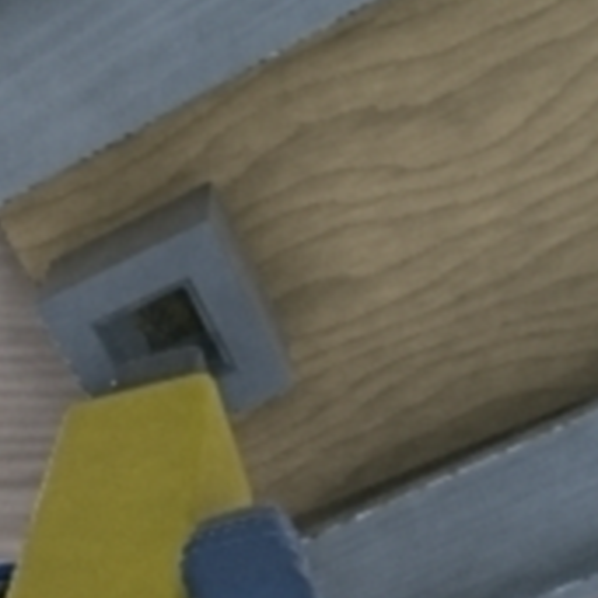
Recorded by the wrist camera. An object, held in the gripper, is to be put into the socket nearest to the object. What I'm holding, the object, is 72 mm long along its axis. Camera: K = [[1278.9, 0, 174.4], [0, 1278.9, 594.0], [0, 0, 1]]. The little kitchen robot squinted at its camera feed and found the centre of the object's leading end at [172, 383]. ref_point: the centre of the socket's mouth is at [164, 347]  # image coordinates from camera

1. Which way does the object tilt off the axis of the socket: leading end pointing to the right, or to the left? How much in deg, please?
Right, 2°
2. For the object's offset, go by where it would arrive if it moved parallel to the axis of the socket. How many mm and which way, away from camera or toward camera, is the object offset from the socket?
2 mm away from the camera.
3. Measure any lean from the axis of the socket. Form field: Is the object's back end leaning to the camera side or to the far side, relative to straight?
The back end leans 3° to the far side.
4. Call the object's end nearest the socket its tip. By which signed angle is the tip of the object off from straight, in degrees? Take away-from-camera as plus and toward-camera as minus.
-3°
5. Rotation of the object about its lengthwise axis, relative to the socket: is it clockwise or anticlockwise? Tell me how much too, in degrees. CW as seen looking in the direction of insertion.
Clockwise, 10°
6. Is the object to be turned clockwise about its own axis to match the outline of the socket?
No
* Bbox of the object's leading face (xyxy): [124, 340, 220, 424]
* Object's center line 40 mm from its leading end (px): [141, 545]
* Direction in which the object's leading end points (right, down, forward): [0.09, -0.60, 0.79]
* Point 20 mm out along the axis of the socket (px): [155, 409]
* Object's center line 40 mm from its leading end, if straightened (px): [155, 531]
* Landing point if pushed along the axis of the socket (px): [175, 364]
